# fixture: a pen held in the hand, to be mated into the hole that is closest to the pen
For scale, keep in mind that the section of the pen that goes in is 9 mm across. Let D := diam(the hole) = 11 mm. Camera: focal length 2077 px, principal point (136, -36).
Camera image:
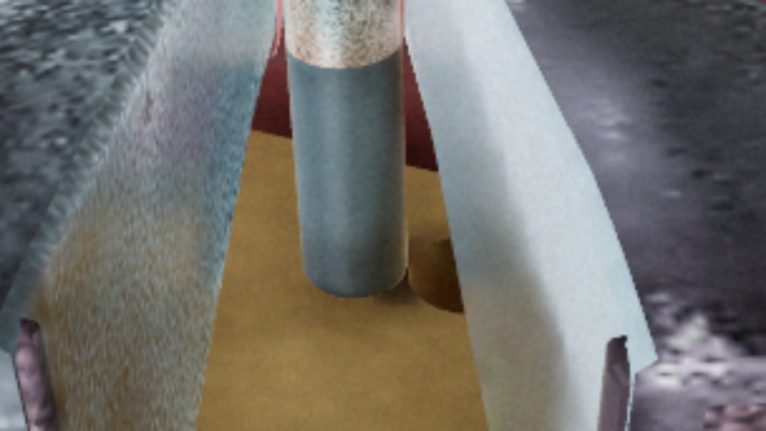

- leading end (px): (355, 271)
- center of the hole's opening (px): (474, 273)
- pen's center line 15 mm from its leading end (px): (347, 118)
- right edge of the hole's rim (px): (541, 271)
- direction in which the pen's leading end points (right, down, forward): [0.09, 0.88, 0.47]
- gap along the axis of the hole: 2.2 mm
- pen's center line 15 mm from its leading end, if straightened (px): (343, 117)
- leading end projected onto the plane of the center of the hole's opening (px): (356, 292)
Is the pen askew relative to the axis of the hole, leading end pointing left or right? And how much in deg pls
1° left
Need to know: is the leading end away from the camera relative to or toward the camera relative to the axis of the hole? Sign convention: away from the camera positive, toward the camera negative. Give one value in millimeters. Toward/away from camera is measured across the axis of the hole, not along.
-1.9
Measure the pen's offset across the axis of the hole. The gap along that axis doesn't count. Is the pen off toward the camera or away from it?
toward
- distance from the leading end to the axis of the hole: 10.0 mm
